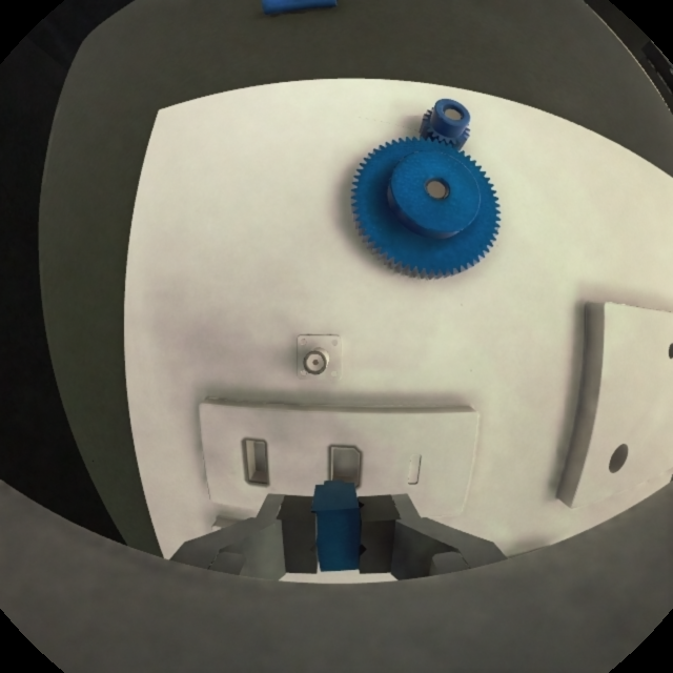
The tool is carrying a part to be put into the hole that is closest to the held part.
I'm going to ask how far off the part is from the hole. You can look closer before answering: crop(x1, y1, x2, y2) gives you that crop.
crop(280, 430, 450, 600)
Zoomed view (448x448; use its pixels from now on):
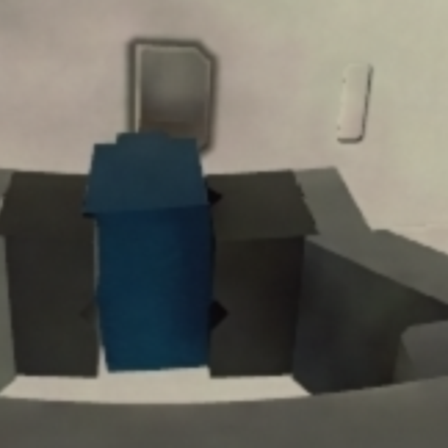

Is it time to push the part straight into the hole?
Not yet. Tilt the part's rear end 3° left and 8° to the far side, pivoting on its leading end. Turn it 6° clockwise, as seen from its rear end. Move the part 1.8 mm right. Then push it straight in.

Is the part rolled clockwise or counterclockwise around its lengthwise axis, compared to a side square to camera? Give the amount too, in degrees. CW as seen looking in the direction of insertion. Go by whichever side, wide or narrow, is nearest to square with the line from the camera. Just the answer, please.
counterclockwise, 4°

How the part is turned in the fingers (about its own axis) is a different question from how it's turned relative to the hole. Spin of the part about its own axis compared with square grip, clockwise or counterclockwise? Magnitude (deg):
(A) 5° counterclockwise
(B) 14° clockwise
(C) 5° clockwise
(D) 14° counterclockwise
A

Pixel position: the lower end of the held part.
[153, 187]

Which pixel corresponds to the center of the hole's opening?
[172, 104]

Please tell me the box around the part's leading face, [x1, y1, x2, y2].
[117, 130, 187, 242]

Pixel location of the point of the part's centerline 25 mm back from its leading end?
[156, 292]

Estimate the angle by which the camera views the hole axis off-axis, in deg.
28°

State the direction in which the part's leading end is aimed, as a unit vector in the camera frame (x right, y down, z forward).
[-0.01, 0.09, 1.00]

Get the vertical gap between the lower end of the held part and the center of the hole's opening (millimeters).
21.8 mm

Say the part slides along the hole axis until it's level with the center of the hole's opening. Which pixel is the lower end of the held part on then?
[160, 109]

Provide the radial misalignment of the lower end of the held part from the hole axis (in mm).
2.1 mm
